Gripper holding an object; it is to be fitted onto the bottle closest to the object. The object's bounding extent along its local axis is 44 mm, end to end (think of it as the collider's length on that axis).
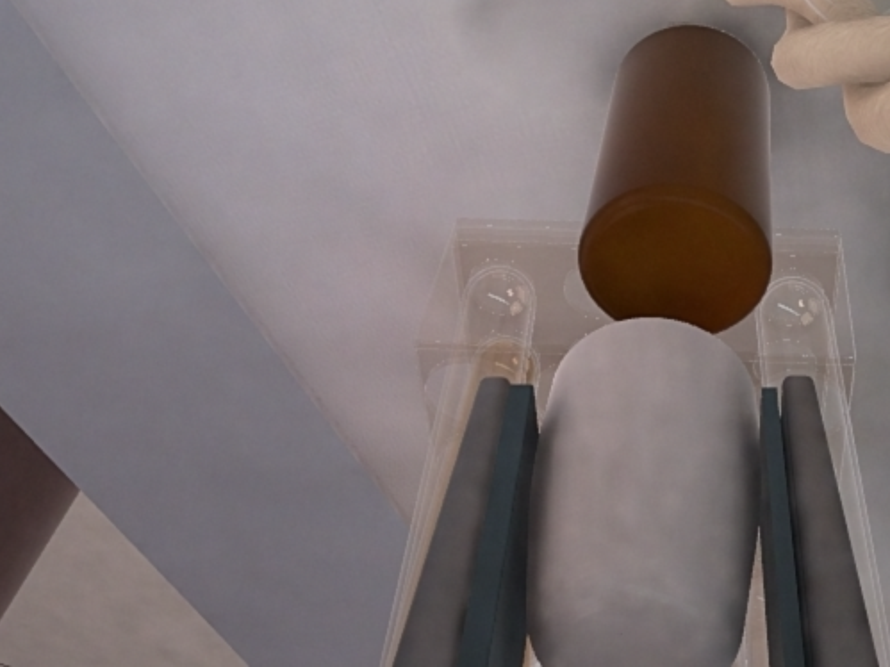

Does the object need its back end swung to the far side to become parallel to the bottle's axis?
Yes

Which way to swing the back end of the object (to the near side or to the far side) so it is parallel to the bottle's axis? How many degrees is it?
Far side, 8 degrees

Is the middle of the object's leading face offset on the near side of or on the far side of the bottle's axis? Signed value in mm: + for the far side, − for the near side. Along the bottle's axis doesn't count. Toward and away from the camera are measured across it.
+3.0

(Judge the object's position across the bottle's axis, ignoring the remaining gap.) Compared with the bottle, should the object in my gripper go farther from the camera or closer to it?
It should go closer to the camera.
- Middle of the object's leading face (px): (653, 402)
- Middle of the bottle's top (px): (675, 275)
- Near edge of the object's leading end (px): (659, 316)
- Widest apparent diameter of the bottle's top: 184 px
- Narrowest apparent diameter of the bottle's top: 144 px
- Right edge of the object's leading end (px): (756, 411)
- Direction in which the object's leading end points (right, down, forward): [0.05, -0.42, 0.90]
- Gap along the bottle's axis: 25.2 mm
